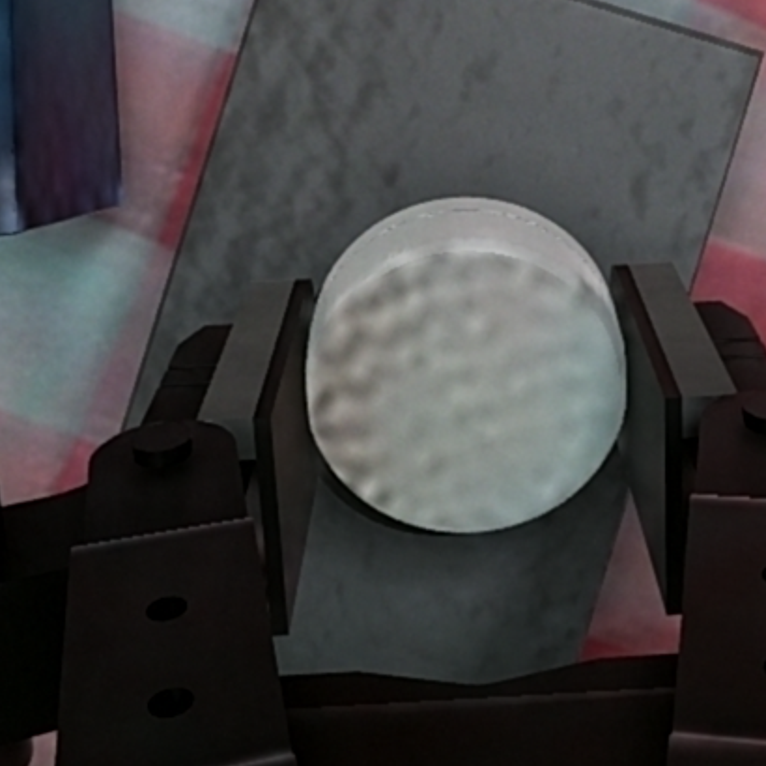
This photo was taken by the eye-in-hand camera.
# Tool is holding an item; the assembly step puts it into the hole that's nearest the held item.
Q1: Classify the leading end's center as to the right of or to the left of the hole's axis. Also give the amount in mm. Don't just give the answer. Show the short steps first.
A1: Leading end at (464, 340), hole at (439, 383)
Gap along the axis ≈ 20.1 mm
Pushed straight in, it lands at (466, 314)
Its miss has a component of 27.2 px right
Scale that way ≈ 7.59 px/mm
Offset = 27.2 / 7.59 = 3.6 mm
=> right, 3.6 mm
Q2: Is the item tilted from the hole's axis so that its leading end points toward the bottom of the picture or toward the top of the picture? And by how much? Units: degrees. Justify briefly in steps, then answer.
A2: Leading end at (464, 340)
10 mm back along its center line: (466, 380)
If it were straight, that would be at (464, 355)
The difference has a component of 25.3 px toward the bottom of the picture
At about 9.11 px/mm, that's 25.3 / 9.11 = 2.8 mm
Its rear end leans asin(2.8 / 10) = 16° that way, so its leading end points toward the top of the picture
=> up, 16 degrees
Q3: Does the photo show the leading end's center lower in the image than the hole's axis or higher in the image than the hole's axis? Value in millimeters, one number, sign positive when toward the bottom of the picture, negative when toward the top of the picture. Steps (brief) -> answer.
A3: Leading end at (464, 340), hole at (439, 383)
Gap along the axis ≈ 20.1 mm
Pushed straight in, it lands at (466, 314)
Its miss has a component of 68.6 px toward the top of the picture
Scale that way ≈ 7.6 px/mm
Offset = 68.6 / 7.6 = 9.0 mm
=> -9.0
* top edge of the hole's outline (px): (439, 231)
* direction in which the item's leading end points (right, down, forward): [-0.04, -0.27, 0.96]
